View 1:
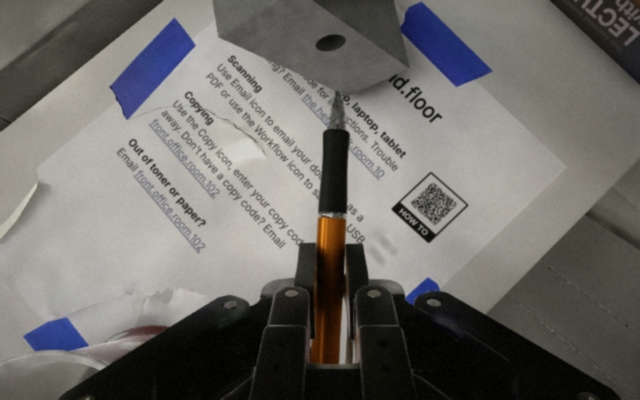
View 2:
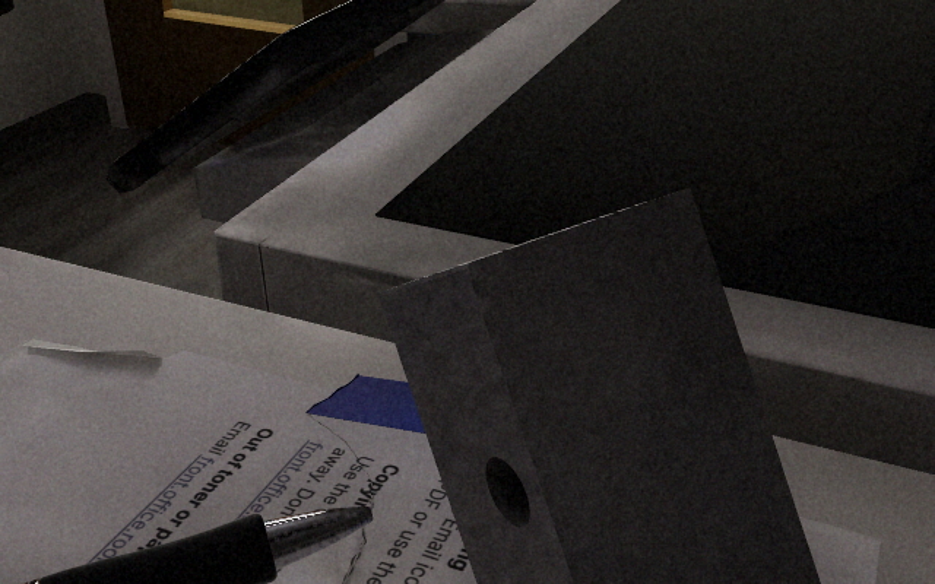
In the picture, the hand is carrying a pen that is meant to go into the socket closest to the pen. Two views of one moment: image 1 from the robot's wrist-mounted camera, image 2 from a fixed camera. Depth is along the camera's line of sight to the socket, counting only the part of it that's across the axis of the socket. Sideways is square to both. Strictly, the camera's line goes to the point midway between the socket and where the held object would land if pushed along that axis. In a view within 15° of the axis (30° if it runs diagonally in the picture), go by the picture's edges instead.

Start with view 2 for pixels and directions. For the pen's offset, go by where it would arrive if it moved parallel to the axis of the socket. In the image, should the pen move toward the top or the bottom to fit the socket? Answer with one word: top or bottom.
bottom

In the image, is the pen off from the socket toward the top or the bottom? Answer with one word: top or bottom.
top

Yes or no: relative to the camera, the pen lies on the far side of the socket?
No

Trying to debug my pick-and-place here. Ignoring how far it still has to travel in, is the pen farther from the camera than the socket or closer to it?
Closer

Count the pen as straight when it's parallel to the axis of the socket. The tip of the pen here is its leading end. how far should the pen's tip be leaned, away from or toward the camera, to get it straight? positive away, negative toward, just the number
+12°

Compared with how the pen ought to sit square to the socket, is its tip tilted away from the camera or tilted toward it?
Toward it

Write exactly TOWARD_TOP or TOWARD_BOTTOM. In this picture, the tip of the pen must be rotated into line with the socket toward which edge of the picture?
TOWARD_TOP
